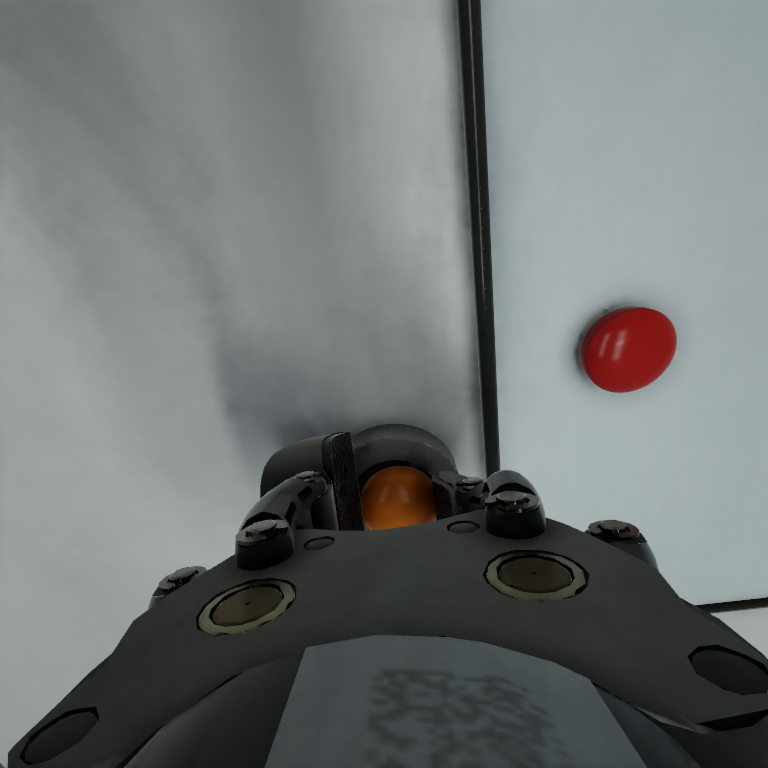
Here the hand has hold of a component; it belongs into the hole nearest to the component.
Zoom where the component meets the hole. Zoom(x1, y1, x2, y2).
zoom(330, 430, 480, 580)
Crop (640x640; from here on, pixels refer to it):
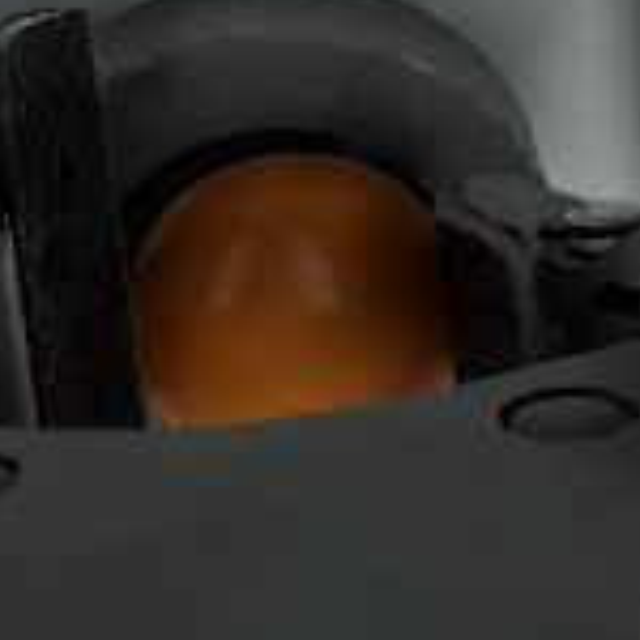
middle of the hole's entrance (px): (276, 281)
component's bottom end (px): (294, 284)
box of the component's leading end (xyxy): [132, 148, 454, 411]
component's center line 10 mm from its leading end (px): (300, 360)
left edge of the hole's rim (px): (93, 293)
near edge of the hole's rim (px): (265, 128)
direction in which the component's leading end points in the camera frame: [-0.02, -0.39, 0.92]
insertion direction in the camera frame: [-0.01, -0.40, 0.91]
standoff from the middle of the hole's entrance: 3 mm
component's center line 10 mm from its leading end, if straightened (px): (299, 362)
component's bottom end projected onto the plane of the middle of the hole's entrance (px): (292, 266)

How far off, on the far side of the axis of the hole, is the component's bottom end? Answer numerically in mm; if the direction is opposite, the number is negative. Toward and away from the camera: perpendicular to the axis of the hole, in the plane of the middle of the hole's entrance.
-2

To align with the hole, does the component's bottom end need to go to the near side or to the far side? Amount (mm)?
far side, 2 mm
